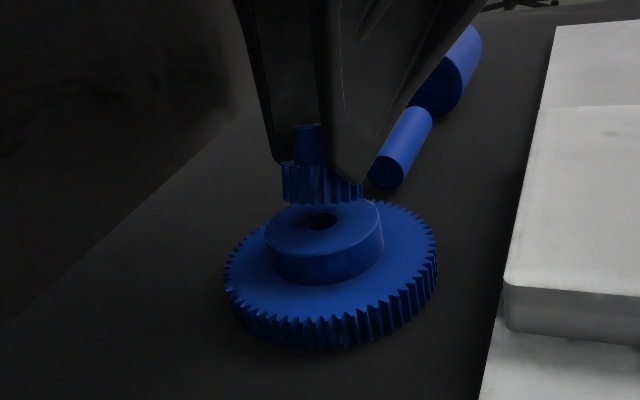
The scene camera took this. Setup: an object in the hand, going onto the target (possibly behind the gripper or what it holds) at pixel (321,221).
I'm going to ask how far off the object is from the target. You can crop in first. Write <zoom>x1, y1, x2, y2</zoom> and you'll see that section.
<zoom>210, 100, 410, 300</zoom>
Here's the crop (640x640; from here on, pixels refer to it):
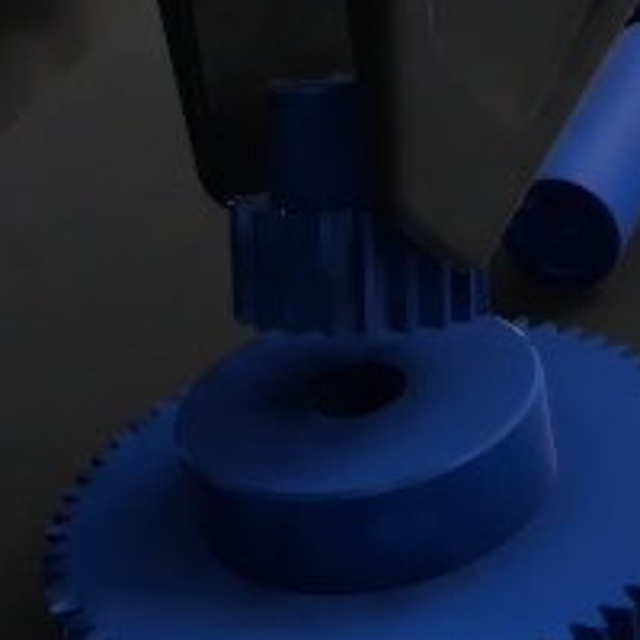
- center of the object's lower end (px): (361, 312)
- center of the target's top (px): (355, 389)
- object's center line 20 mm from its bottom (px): (354, 83)
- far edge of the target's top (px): (338, 305)
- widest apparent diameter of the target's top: 374 px
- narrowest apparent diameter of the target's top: 185 px
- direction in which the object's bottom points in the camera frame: [0.03, 0.98, 0.18]
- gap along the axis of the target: 7.4 mm
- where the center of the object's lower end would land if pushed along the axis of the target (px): (375, 384)

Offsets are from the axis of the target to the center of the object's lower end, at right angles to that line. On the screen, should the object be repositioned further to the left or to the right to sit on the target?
It should be repositioned further to the left.

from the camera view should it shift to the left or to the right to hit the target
to the left

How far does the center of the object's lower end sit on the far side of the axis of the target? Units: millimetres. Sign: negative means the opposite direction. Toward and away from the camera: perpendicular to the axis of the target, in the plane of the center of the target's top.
0.2

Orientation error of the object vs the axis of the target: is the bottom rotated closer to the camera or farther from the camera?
closer

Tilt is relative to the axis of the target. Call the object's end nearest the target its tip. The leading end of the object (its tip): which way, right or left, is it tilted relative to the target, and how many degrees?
Left, 10°
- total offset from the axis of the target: 1.9 mm
